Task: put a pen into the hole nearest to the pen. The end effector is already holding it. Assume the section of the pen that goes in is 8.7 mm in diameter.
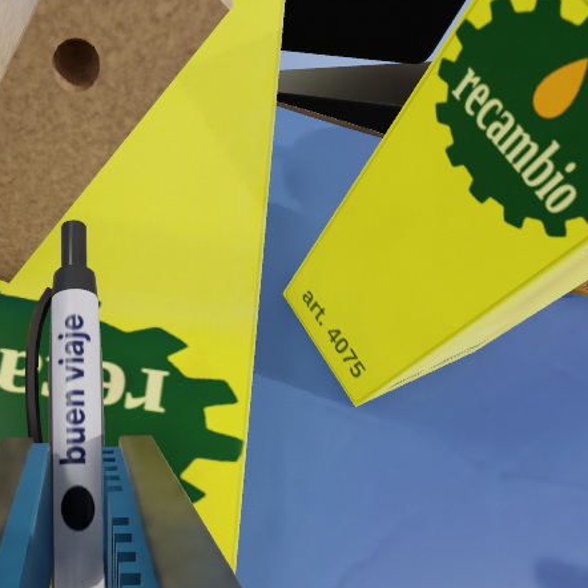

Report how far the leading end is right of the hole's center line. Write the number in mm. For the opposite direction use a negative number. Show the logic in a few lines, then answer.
Leading end at [73, 228], hole at [75, 66]
Gap along the axis ≈ 28.8 mm
Pushed straight in, it lands at [73, 113]
Its miss has a component of 2.0 px left
Scale that way ≈ 4.92 px/mm
Offset = 2.0 / 4.92 = 0.4 mm
Answer: -0.4
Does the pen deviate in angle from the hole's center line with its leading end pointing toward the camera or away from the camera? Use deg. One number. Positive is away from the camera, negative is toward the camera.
-8
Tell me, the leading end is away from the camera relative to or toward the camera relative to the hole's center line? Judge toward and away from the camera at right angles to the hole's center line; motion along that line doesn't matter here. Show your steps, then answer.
Leading end at [73, 228], hole at [75, 66]
Gap along the axis ≈ 28.8 mm
Pushed straight in, it lands at [73, 113]
Its miss has a component of 46.5 px away from the camera
Scale that way ≈ 5.27 px/mm
Offset = 46.5 / 5.27 = 8.8 mm
Answer: Away
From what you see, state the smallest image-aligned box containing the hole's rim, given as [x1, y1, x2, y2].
[51, 38, 99, 92]
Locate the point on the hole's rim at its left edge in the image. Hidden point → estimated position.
[51, 66]
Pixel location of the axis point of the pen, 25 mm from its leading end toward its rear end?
[75, 350]
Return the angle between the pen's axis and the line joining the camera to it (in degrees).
56
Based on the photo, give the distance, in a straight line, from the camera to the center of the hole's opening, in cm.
12.2 cm
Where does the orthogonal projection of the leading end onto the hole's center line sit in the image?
[75, 190]
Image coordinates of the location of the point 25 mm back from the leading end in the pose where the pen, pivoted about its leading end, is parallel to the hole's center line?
[73, 342]
